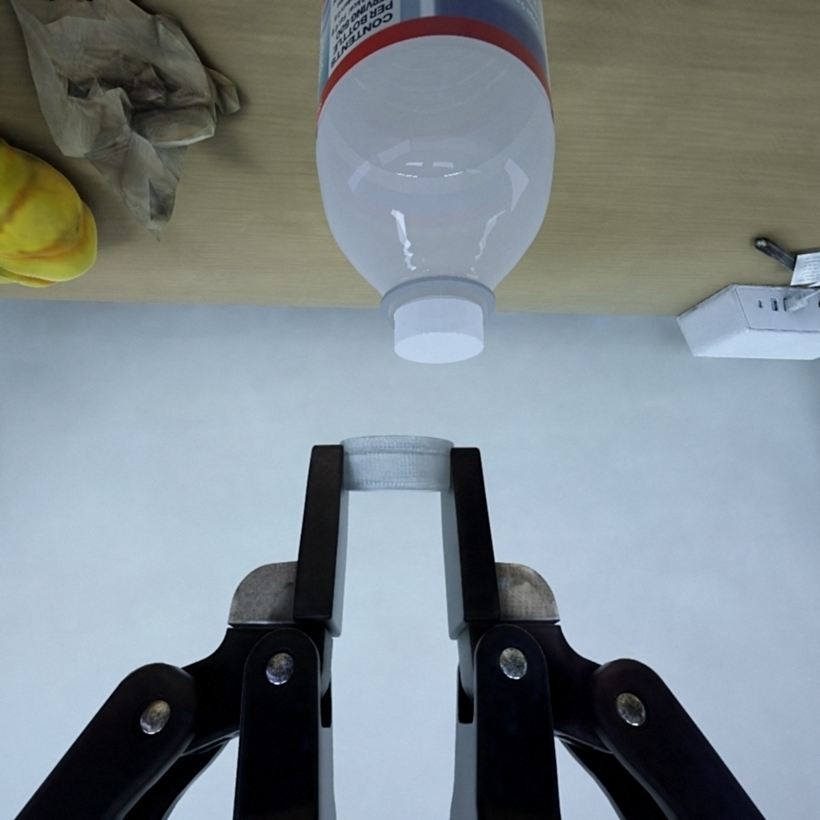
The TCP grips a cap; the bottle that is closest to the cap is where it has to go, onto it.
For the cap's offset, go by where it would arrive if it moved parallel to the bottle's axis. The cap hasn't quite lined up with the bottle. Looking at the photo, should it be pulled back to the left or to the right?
It should be pulled back to the right.

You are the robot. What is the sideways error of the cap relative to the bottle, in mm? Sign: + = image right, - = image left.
-11 mm

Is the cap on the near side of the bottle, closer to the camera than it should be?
No

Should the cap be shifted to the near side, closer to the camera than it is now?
Yes

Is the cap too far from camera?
Yes
